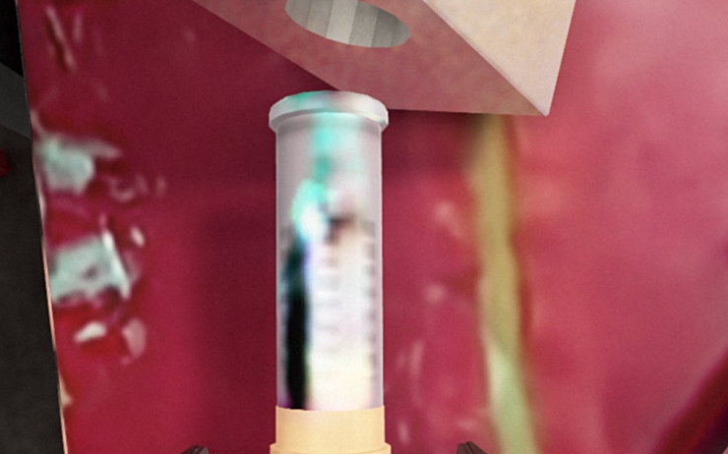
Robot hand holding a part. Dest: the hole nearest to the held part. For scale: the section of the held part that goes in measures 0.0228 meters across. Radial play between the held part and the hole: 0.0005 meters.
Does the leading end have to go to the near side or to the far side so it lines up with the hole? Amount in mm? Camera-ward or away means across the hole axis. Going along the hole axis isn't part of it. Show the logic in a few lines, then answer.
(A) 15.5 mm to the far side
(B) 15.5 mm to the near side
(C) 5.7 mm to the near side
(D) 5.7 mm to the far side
Leading end at (328, 108), hole at (347, 22)
Gap along the axis ≈ 15.1 mm
Pushed straight in, it lands at (345, 32)
Its miss has a component of 10.2 px to the far side
Scale that way ≈ 1.79 px/mm
Offset = 10.2 / 1.79 = 5.7 mm
Answer: C
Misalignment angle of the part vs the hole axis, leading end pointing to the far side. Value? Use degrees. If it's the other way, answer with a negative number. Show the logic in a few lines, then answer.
If it were straight, the part would be seen about 77° from end-on
It's seen about 73° from end-on
Its back end leans 77 - 73 = 4° to the near side, so its leading end points to the far side
Answer: 4
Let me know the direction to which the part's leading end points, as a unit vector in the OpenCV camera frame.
[-0.01, -1.00, 0.03]
